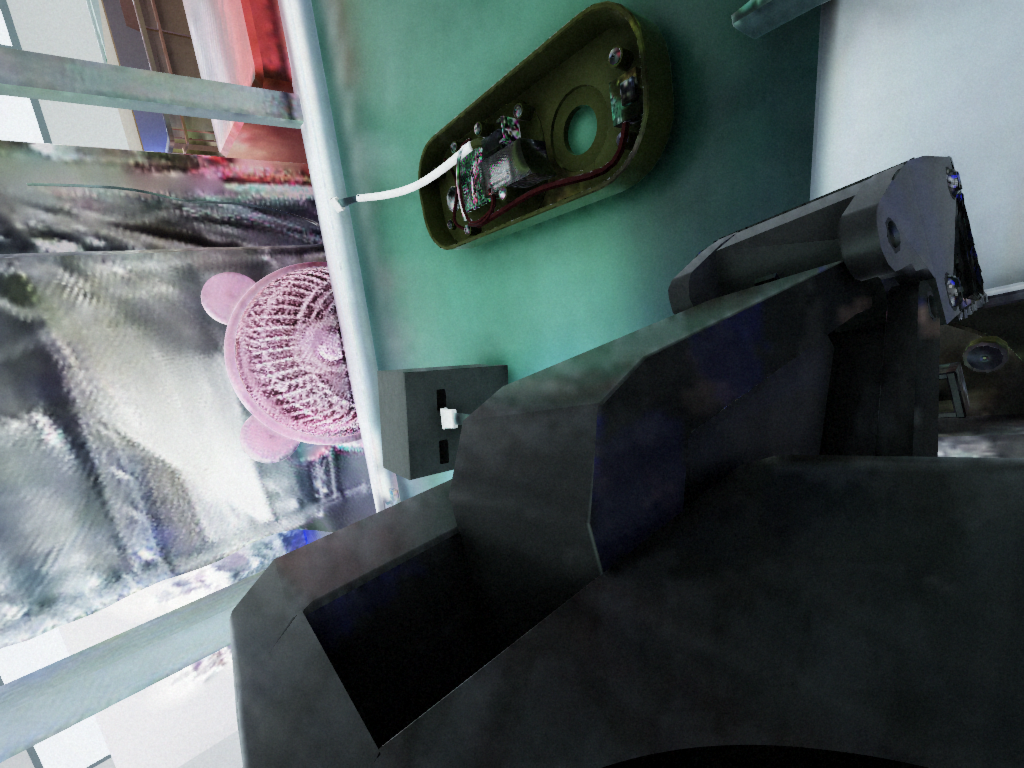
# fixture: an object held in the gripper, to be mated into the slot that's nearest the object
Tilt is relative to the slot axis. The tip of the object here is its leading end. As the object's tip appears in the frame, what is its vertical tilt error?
Tip tilted down
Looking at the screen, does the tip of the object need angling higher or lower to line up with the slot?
Higher
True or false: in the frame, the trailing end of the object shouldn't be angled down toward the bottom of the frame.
False
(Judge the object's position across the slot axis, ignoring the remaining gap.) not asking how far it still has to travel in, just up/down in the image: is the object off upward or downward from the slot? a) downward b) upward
a
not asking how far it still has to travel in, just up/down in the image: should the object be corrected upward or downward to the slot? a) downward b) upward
b
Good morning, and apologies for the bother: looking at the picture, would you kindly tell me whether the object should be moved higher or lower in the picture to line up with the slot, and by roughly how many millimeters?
Higher, by 10.6 mm
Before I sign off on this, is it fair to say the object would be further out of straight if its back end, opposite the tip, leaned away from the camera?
No
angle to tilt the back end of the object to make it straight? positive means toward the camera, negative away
-3°
